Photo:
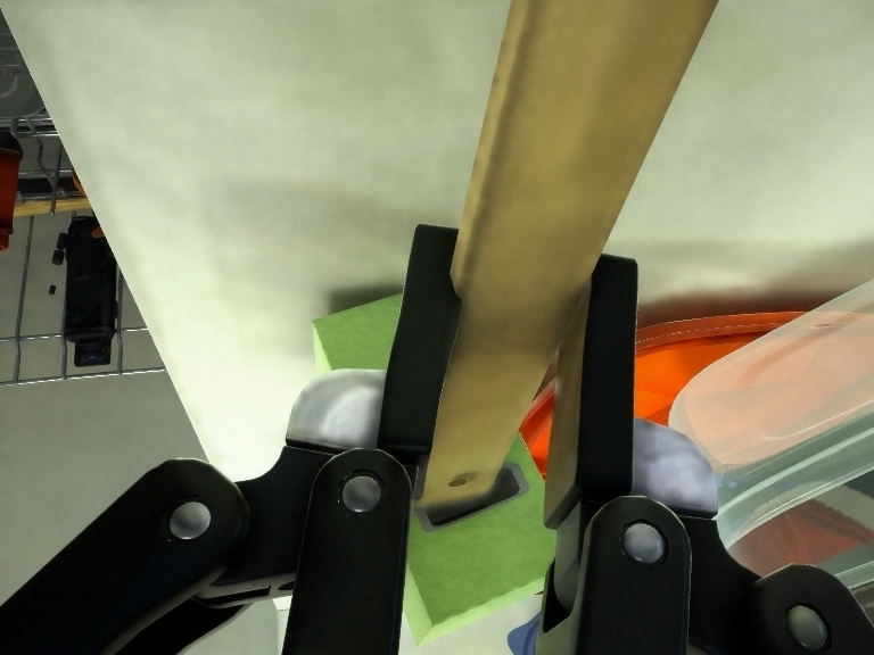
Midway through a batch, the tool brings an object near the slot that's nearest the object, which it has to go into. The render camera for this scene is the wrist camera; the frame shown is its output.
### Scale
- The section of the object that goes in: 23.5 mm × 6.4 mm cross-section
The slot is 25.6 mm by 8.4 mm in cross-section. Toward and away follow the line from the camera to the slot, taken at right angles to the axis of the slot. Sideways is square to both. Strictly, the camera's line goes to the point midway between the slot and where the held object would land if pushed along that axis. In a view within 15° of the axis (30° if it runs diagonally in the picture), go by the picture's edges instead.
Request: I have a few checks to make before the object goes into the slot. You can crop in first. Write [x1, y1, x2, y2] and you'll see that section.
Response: [350, 330, 590, 570]
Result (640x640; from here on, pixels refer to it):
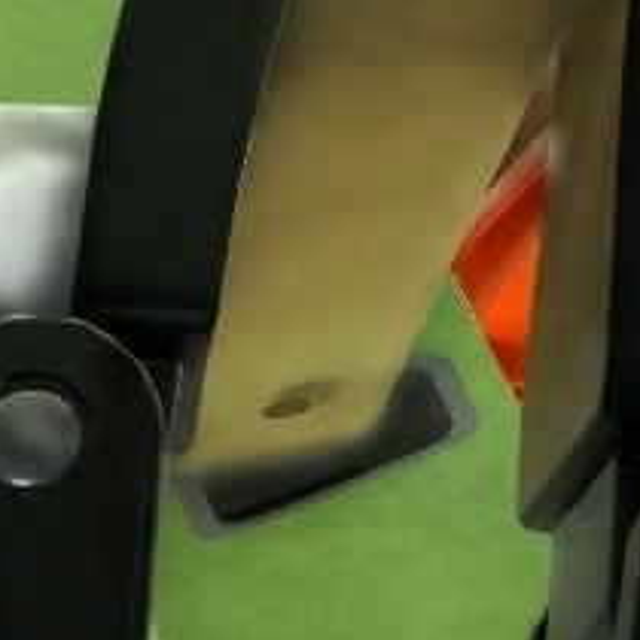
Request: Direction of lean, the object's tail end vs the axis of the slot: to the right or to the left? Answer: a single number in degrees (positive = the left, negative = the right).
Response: +1
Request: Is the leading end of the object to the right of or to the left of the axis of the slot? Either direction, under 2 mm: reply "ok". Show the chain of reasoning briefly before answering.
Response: Leading end at [247, 434], slot at [325, 442]
Gap along the axis ≈ 0.4 mm
Pushed straight in, it lands at [247, 435]
Its miss has a component of 74.3 px to the left
Scale that way ≈ 10.37 px/mm
Offset = 74.3 / 10.37 = 7.2 mm
Final answer: Left
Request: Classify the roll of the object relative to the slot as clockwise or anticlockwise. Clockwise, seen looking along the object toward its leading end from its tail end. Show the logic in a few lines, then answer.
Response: Across its leading end, its midline runs from [142, 451] to [350, 416]
Matched to the slot, that would run from [148, 472] to [343, 396]
So it's rolled about 12° clockwise
Final answer: Clockwise
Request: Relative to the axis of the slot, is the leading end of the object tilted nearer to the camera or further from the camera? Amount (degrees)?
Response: Nearer, 1°
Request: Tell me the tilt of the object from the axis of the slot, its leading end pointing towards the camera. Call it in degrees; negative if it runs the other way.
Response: +1
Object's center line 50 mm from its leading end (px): [321, 222]
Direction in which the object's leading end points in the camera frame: [-0.10, 0.51, 0.85]
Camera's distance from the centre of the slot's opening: 19.5 cm
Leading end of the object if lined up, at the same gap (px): [325, 441]
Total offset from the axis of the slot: 7.6 mm
